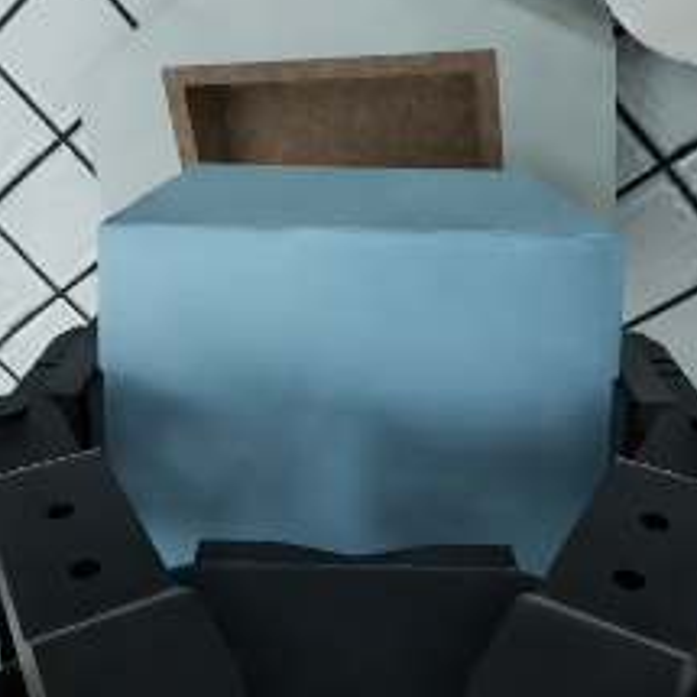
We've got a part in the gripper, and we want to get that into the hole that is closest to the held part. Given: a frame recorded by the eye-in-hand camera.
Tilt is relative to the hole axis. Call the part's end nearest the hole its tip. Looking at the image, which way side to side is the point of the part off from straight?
Left
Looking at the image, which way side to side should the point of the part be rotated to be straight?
Right
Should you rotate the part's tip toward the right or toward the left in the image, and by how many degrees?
Toward the right, 5°
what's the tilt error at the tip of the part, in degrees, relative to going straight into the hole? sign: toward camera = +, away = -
-21°
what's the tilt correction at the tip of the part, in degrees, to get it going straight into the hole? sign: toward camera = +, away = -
+21°
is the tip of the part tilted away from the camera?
yes
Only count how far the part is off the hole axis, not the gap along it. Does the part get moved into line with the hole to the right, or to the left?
left
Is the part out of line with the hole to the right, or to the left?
right
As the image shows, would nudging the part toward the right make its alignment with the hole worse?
Yes
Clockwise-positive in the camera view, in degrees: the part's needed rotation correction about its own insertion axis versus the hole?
-6°
